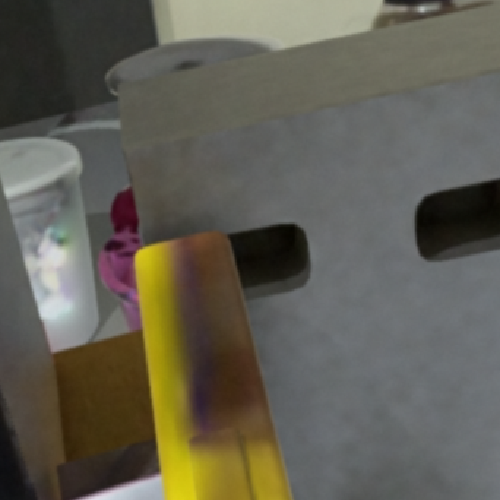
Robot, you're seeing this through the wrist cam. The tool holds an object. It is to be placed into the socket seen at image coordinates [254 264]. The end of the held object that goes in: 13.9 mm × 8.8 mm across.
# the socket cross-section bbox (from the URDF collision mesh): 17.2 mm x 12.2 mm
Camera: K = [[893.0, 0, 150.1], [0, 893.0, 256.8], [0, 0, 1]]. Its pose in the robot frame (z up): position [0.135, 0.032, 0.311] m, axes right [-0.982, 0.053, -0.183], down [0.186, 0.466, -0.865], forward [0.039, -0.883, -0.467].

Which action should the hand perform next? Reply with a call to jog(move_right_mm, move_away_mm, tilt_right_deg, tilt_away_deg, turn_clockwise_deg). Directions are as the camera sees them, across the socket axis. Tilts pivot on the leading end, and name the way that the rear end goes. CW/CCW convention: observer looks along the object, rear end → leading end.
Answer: jog(9.8, 9.0, 1, -16, 3)
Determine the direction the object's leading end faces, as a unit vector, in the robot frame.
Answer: [0.00, -0.96, 0.28]
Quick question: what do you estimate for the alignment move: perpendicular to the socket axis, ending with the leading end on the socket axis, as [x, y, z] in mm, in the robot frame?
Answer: [-10.5, 0.0, -8.3]
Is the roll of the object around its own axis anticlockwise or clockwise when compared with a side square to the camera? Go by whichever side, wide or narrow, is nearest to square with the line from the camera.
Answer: Anticlockwise
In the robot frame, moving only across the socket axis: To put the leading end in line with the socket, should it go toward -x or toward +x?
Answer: -x
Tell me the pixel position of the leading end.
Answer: [182, 250]
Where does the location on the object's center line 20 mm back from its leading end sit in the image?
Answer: [202, 358]
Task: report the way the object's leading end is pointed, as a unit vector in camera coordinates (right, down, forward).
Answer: [-0.10, -0.69, 0.72]
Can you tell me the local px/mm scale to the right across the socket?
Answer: 6.5
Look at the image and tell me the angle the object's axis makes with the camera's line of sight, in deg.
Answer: 44°
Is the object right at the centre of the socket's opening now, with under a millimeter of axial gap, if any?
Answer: No
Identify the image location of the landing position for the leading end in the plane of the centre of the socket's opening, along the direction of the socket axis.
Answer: [178, 230]
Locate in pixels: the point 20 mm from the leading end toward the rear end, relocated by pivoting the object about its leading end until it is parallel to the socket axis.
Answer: [196, 325]
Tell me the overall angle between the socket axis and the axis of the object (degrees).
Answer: 16°
